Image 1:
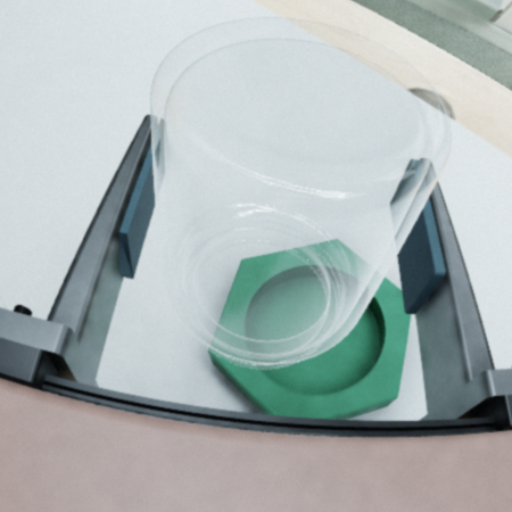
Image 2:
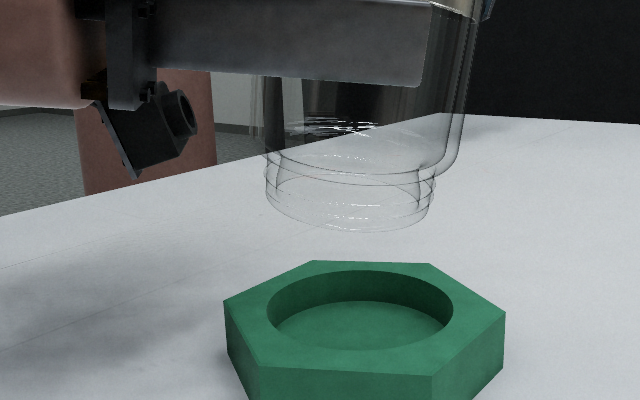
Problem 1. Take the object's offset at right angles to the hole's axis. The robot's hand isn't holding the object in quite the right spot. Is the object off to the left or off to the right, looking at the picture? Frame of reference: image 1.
It's off to the left.

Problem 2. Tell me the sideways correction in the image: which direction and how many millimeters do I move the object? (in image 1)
Right, 24.8 mm

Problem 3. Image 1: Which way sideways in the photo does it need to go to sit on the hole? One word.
right

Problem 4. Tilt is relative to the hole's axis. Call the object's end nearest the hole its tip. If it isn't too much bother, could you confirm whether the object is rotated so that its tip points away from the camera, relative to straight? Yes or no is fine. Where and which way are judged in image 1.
No

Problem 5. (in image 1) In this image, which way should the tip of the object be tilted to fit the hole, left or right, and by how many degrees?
Right, 6.2 degrees

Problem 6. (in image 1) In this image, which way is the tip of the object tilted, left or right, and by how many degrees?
Left, 6.2 degrees

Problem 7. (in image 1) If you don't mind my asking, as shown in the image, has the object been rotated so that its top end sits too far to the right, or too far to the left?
Its top end sits 6.2° too far to the right.

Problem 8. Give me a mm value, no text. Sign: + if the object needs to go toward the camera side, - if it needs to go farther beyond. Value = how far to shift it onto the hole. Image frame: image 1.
-3.0
